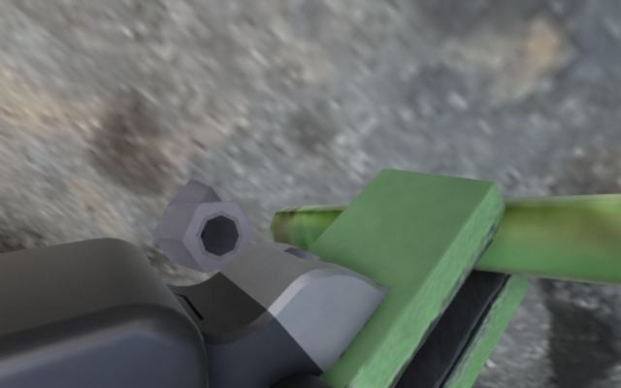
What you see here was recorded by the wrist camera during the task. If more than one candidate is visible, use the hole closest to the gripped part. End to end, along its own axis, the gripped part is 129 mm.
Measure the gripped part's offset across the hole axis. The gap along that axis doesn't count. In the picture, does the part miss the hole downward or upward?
It misses upward in the picture.
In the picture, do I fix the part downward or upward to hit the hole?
Fix it downward in the picture.
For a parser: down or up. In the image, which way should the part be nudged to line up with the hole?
down
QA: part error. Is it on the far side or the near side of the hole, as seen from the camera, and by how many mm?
Far side, 3.6 mm
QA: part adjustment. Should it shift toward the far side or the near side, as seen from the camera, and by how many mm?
Near side, 3.6 mm
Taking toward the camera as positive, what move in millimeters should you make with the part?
3.6 mm
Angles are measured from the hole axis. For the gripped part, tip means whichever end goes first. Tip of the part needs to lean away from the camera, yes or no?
Yes
